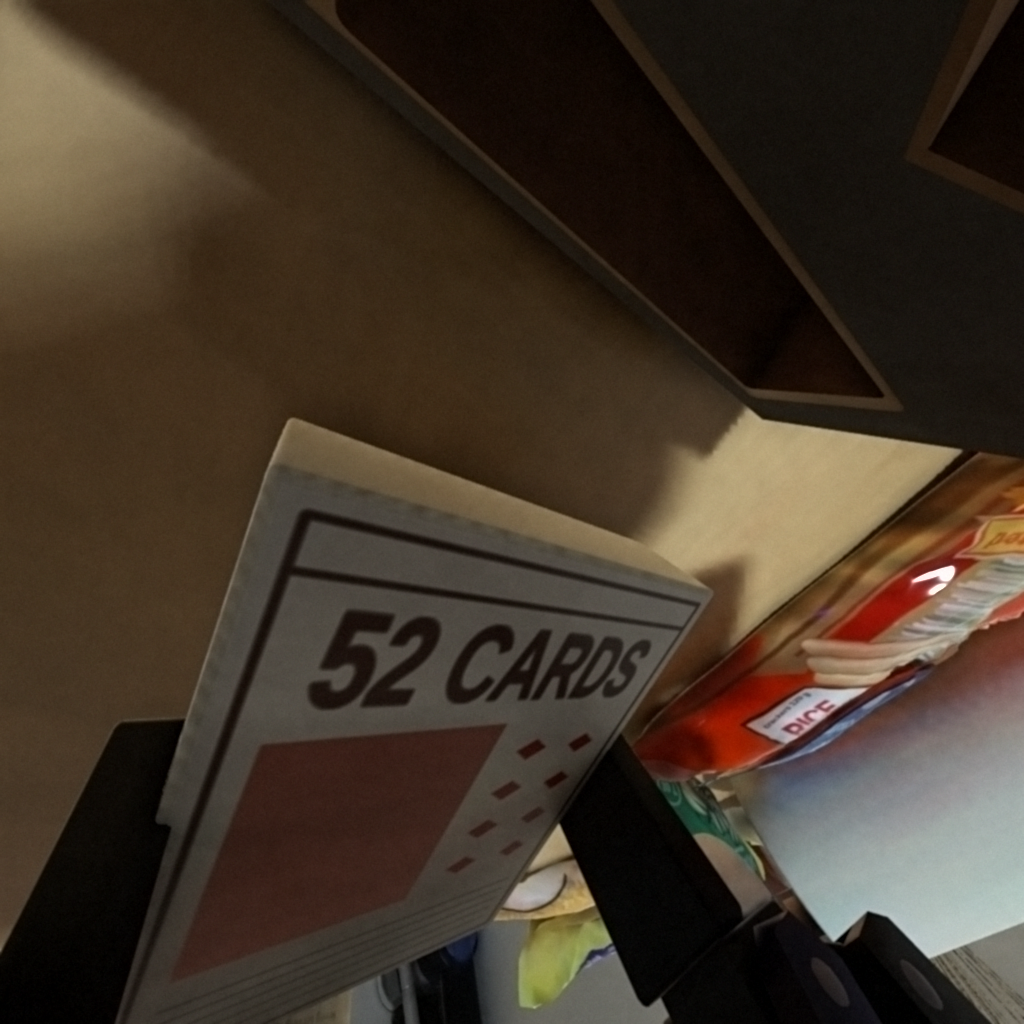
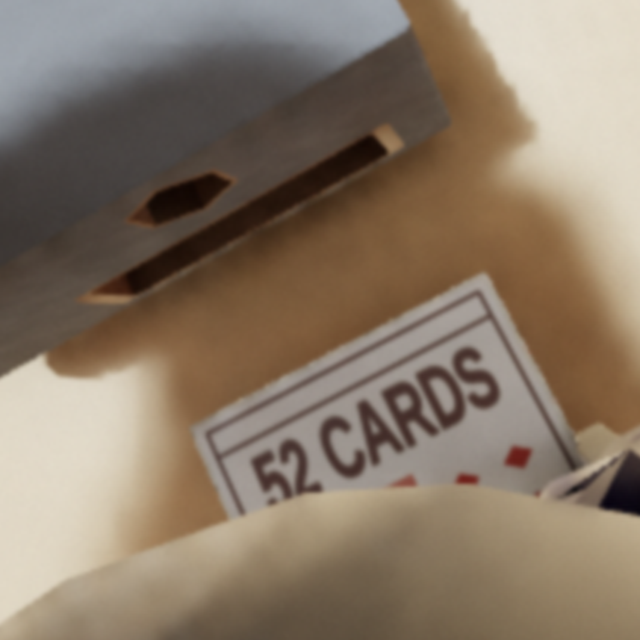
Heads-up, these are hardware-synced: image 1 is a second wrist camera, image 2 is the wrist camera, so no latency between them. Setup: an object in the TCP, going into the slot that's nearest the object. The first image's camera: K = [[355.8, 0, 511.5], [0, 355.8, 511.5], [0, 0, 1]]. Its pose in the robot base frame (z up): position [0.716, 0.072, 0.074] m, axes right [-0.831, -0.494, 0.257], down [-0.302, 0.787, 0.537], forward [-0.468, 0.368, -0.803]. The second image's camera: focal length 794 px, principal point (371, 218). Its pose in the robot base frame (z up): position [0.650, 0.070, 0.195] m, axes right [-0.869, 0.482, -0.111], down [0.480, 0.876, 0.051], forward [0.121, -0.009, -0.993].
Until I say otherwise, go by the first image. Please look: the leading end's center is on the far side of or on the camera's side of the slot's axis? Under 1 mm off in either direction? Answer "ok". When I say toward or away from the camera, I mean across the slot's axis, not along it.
far side
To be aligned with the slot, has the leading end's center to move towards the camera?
yes
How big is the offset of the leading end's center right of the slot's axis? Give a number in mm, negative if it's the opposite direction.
2.5
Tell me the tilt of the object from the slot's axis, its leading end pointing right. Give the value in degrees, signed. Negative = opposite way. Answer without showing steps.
0
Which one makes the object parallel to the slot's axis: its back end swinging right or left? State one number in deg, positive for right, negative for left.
0
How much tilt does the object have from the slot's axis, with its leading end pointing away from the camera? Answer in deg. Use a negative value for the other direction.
-1
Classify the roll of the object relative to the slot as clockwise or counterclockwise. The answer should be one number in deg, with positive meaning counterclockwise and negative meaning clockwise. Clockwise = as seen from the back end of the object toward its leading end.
-6
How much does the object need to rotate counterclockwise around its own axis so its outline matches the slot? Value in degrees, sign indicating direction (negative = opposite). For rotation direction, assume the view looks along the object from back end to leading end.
6
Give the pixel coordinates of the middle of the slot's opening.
(666, 247)
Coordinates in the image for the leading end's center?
(549, 522)
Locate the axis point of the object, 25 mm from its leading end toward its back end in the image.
(475, 663)
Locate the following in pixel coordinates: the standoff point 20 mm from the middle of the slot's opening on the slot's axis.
(576, 426)
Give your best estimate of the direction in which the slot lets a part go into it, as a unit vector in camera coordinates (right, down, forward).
[0.43, -0.88, -0.20]
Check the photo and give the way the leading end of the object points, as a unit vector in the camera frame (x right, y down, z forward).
[0.44, -0.87, -0.21]
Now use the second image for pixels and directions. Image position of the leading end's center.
(342, 349)
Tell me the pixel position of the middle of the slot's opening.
(244, 221)
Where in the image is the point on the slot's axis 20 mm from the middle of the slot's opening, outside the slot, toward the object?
(285, 306)
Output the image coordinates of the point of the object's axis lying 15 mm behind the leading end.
(375, 417)
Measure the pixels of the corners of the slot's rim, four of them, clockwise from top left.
(88, 293), (372, 132), (390, 153), (134, 296)
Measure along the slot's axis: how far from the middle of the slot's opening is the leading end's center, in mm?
32.7 mm
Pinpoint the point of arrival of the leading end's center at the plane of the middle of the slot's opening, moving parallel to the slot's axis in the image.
(274, 210)
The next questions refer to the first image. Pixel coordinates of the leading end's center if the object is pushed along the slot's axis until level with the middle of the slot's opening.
(671, 287)
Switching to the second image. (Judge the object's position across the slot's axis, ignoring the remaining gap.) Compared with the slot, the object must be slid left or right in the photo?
Left
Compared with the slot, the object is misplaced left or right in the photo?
Right
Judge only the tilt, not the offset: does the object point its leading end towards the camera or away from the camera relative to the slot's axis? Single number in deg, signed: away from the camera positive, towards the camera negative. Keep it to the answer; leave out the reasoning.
-1
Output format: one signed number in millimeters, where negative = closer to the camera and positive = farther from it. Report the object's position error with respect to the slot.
2.6
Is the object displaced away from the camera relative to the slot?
Yes
